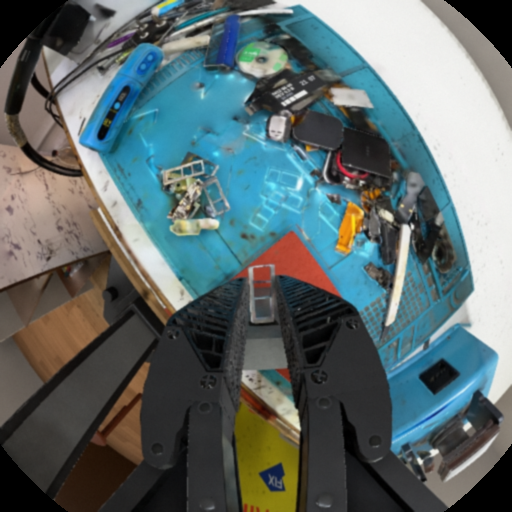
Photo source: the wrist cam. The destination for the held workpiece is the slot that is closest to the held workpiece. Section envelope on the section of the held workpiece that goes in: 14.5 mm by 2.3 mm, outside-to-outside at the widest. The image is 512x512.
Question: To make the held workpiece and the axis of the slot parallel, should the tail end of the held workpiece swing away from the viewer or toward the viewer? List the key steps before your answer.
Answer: If it were straight, the held workpiece would be seen about 61° from end-on
It's seen about 56° from end-on
Its tail end leans 61 - 56 = 5° toward the viewer, so its leading end points away from the viewer
=> Away
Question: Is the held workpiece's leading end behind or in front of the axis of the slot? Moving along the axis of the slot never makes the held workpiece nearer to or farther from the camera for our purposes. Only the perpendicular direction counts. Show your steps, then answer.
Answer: Leading end at (262, 322), slot at (263, 323)
Gap along the axis ≈ 2.1 mm
Pushed straight in, it lands at (262, 325)
Its miss has a component of 1.8 px toward the viewer
Scale that way ≈ 0.79 px/mm
Offset = 1.8 / 0.79 = 2.3 mm
=> In front
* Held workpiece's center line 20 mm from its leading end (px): (261, 292)
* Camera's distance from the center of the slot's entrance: 13.7 cm
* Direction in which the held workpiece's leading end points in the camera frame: [0.04, 0.96, 0.29]
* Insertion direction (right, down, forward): [0.03, 0.98, 0.20]
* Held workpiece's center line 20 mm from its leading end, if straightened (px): (262, 291)
